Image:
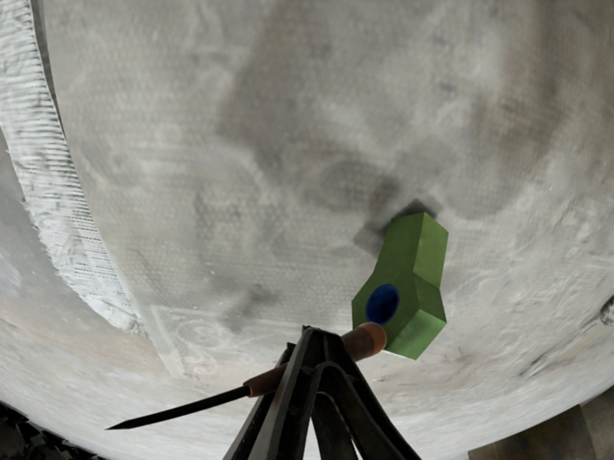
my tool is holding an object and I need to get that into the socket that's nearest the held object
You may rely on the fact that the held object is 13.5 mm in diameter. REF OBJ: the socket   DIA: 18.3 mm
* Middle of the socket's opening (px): (381,304)
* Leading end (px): (375,336)
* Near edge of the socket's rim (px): (395,309)
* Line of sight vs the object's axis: 37°
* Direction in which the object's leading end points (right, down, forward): [0.71, -0.01, 0.70]
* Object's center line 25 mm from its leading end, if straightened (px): (329,317)
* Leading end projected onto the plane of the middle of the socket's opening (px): (388,340)
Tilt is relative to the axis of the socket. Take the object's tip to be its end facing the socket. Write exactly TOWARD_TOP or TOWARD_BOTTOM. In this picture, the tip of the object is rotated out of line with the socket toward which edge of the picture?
TOWARD_TOP
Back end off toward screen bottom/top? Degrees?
Toward screen bottom, 25°
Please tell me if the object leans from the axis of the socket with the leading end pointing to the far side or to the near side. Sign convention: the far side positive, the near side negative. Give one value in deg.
20
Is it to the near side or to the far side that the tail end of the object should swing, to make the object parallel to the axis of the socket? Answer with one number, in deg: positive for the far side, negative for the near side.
20
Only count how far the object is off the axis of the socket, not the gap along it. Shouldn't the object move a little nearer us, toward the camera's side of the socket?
No
